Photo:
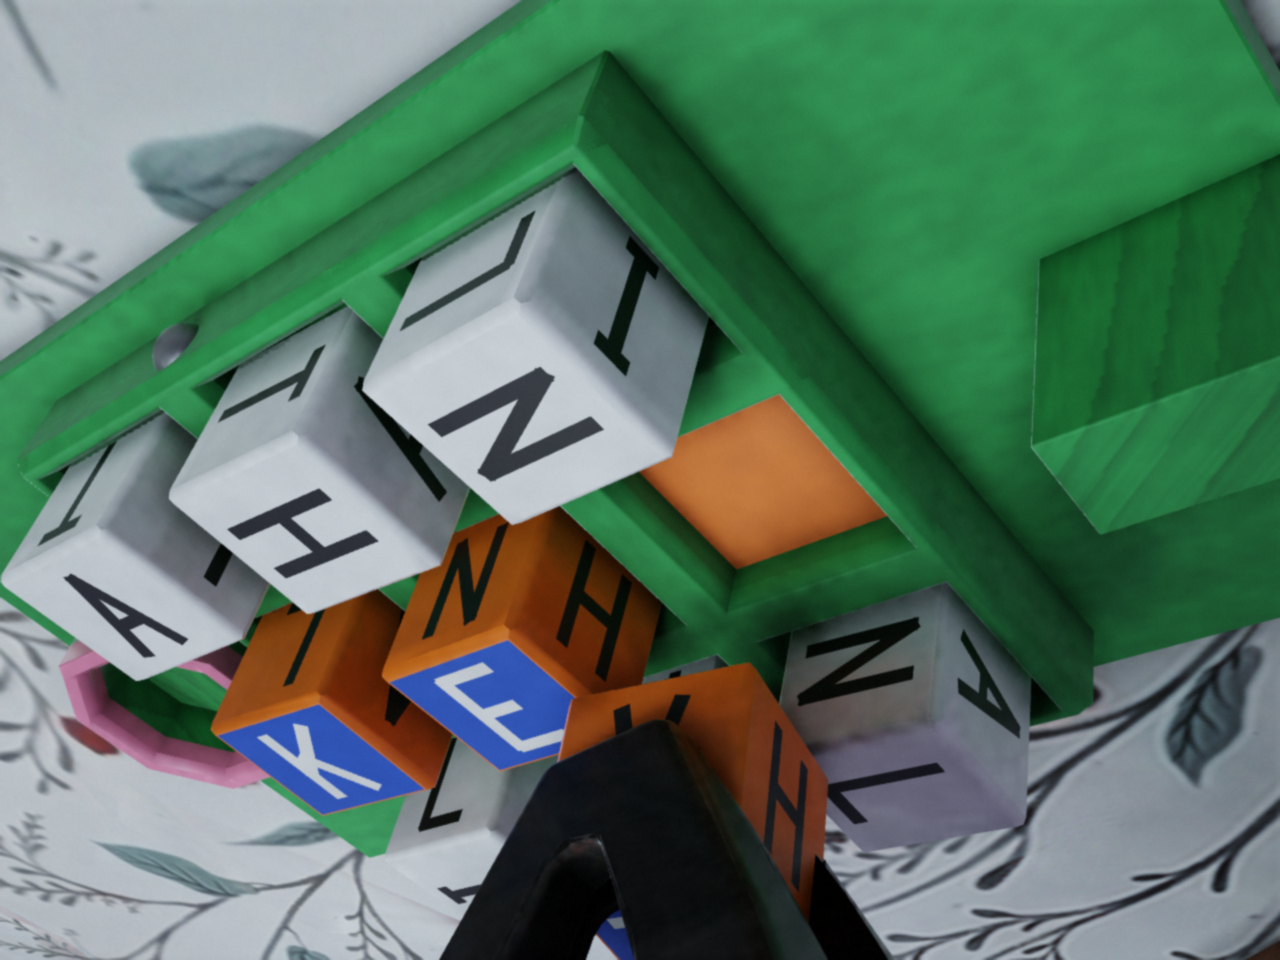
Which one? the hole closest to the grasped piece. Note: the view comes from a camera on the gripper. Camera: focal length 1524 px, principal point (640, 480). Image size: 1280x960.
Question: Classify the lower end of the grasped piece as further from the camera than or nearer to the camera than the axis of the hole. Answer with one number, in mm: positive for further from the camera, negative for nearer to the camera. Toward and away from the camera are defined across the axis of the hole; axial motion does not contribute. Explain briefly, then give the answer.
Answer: Leading end at (700, 735), hole at (750, 513)
Gap along the axis ≈ 17.7 mm
Pushed straight in, it lands at (729, 597)
Its miss has a component of 87.2 px further from the camera
Scale that way ≈ 6.17 px/mm
Offset = 87.2 / 6.17 = 14.1 mm
Final answer: 14.1
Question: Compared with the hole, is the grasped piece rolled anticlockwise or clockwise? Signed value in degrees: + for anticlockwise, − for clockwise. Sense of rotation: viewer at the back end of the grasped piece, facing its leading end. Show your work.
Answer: Across its leading end, its midline runs from (612, 752) to (794, 717)
Matched to the hole, that would run from (623, 763) to (783, 705)
So it's rolled about 12° clockwise
Final answer: -12
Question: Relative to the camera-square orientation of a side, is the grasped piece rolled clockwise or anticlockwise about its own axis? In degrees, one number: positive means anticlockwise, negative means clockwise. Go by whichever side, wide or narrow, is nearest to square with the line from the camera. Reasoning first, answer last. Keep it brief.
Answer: Across its leading end, its midline runs from (612, 752) to (794, 717)
Square to the camera, that would run from (601, 720) to (801, 750)
So it's rolled about 30° anticlockwise
Final answer: 30
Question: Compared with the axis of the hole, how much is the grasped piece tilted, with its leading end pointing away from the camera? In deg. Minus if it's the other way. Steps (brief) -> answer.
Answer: Leading end at (700, 735)
10 mm back along its center line: (689, 820)
If it were straight, that would be at (682, 823)
The difference has a component of 3.3 px nearer to the camera
At about 5.35 px/mm, that's 3.3 / 5.35 = 0.6 mm
Its back end leans asin(0.6 / 10) = 3° that way, so its leading end points further from the camera
Final answer: 3
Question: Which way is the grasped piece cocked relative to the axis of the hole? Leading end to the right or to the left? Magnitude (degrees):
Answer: left, 3 degrees
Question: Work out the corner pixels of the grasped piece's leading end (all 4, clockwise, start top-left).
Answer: (566, 692), (752, 653), (832, 777), (655, 807)
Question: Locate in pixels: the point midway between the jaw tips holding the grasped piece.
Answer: (684, 820)
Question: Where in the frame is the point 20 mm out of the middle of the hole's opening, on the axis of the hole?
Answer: (717, 674)
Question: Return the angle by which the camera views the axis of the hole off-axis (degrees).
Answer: 49 degrees
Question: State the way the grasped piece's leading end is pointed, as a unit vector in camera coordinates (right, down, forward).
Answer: [0.14, -0.69, 0.71]
